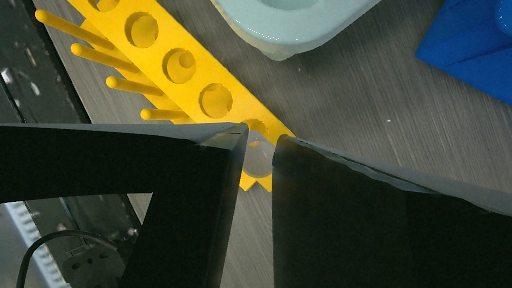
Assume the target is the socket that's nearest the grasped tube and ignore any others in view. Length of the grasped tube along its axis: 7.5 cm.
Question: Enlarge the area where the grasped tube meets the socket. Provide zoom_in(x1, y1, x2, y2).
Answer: zoom_in(200, 70, 300, 170)
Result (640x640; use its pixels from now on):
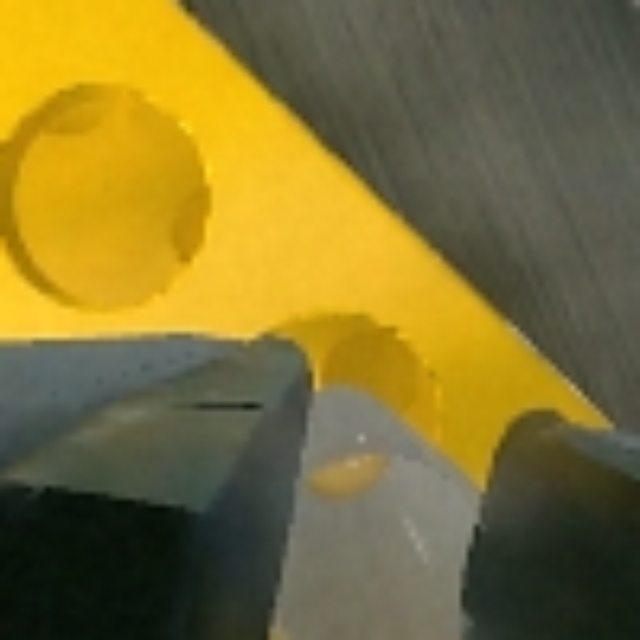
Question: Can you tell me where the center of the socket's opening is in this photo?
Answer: (332, 421)
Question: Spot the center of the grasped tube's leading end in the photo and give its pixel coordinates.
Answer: (339, 442)
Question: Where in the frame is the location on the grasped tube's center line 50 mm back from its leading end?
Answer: (357, 502)
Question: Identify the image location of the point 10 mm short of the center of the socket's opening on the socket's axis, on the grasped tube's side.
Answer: (323, 430)
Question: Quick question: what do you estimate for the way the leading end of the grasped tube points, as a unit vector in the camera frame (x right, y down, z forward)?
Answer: [-0.04, -0.10, 0.99]
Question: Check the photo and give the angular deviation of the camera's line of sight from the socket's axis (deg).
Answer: 6.6°
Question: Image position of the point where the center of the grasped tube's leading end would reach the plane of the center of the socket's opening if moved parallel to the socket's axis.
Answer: (341, 438)
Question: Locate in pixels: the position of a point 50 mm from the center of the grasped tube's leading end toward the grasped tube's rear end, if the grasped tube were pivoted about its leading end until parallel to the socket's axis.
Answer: (282, 520)
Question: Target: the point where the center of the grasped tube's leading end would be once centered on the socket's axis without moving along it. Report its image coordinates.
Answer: (329, 424)
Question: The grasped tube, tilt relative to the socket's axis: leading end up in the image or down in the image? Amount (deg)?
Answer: down, 1.3°
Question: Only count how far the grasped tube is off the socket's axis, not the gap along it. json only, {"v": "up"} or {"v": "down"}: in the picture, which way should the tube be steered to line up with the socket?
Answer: {"v": "up"}
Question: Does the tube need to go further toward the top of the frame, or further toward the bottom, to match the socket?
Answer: Further toward the top
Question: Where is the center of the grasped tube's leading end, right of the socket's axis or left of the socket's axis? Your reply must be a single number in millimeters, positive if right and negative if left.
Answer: 1
